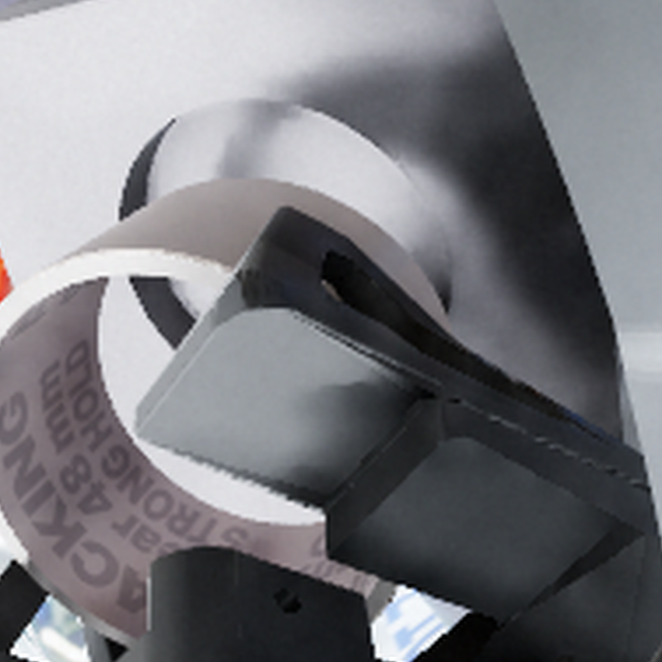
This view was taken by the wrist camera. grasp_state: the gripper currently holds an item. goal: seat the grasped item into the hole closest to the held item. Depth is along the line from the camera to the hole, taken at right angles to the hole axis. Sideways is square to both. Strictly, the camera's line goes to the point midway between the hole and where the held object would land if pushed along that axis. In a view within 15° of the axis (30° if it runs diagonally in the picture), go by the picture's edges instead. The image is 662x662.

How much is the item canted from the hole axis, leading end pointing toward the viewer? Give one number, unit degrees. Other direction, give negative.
-11

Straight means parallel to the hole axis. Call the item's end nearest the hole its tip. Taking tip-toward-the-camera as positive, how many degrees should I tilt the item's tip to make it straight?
11 degrees

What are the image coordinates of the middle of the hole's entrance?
[274, 270]

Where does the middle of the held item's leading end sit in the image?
[260, 371]

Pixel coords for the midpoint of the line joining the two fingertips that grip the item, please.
[180, 394]

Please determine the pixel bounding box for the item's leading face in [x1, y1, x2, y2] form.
[82, 177, 459, 538]

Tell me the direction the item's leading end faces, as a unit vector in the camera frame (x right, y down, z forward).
[0.36, -0.21, 0.91]

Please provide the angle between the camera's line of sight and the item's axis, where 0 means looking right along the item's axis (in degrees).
31

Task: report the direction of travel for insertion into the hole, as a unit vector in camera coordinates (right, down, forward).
[0.44, -0.38, 0.82]
